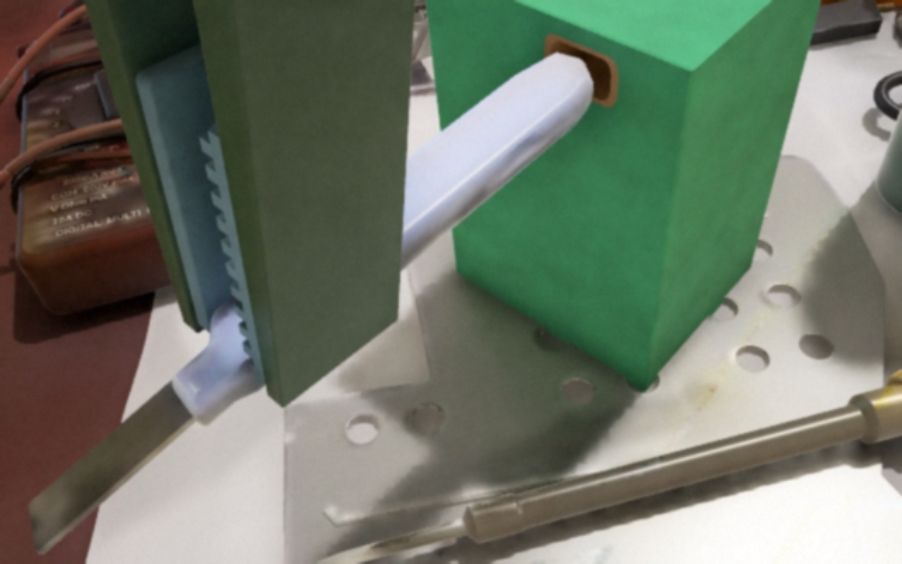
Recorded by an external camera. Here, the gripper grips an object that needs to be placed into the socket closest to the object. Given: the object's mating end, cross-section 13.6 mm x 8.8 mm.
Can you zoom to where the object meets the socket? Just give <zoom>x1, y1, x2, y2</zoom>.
<zoom>370, 0, 650, 280</zoom>
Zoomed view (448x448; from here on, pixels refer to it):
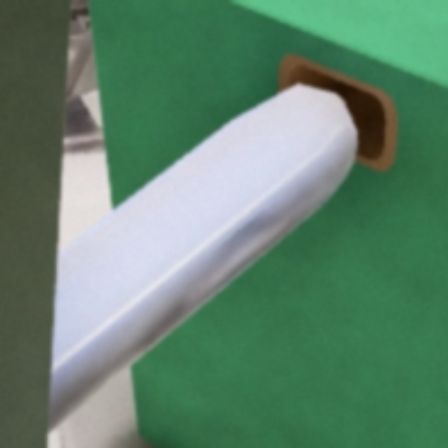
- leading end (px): [334, 113]
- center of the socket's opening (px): [336, 112]
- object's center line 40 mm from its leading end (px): [104, 297]
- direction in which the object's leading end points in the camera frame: [0.68, -0.60, 0.42]
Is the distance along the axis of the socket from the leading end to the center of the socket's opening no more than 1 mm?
yes
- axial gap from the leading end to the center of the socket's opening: 0.7 mm
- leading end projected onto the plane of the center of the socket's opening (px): [338, 110]
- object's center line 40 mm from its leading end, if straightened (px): [108, 294]
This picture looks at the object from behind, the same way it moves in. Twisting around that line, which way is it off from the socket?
Clockwise.
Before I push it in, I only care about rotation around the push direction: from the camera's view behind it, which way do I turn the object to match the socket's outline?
Counterclockwise
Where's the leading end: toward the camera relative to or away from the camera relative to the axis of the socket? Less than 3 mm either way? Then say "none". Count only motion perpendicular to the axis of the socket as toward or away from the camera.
none
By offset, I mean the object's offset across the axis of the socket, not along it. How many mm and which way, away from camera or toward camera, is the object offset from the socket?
0.6 mm toward the camera.
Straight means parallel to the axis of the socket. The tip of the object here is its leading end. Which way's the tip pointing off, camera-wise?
Toward the camera.
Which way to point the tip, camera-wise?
Away from the camera.
